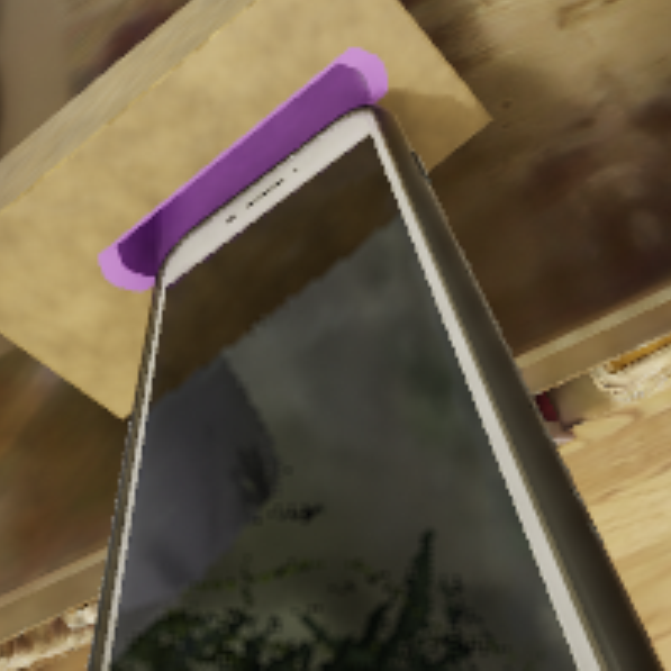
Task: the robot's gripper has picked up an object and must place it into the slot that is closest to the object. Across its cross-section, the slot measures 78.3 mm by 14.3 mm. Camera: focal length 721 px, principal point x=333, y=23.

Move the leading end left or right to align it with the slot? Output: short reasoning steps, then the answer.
Leading end at x=273, y=180, slot at x=244, y=172
Gap along the axis ≈ 1.9 mm
Pushed straight in, it lands at x=272, y=176
Its miss has a component of 27.0 px right
Scale that way ≈ 3.96 px/mm
Offset = 27.0 / 3.96 = 6.8 mm
=> left
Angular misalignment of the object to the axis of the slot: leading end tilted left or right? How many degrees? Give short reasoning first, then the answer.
Leading end at x=273, y=180
50 mm back along its center line: x=285, y=315
If it were straight, that would be at x=306, y=315
The difference has a component of 20.9 px left
At about 5.35 px/mm, that's 20.9 / 5.35 = 3.9 mm
Its back end leans asin(3.9 / 50) = 4° that way, so its leading end points right
=> 4 degrees right
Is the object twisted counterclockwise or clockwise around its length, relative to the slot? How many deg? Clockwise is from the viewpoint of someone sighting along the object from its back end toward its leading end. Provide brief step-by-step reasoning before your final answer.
Across its leading end, its midline runs from x=188, y=245 to x=361, y=114
Matched to the slot, that would run from x=189, y=246 to x=360, y=113
So it's rolled about 1° clockwise
=> 1 degree clockwise
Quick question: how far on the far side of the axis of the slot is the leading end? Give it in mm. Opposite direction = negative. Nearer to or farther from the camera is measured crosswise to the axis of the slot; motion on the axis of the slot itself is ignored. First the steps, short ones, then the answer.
Leading end at x=273, y=180, slot at x=244, y=172
Gap along the axis ≈ 1.9 mm
Pushed straight in, it lands at x=272, y=176
Its miss has a component of 10.2 px to the far side
Scale that way ≈ 3.44 px/mm
Offset = 10.2 / 3.44 = 3.0 mm
=> 3.0
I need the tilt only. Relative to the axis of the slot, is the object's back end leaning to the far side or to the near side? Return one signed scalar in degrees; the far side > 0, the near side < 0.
-1
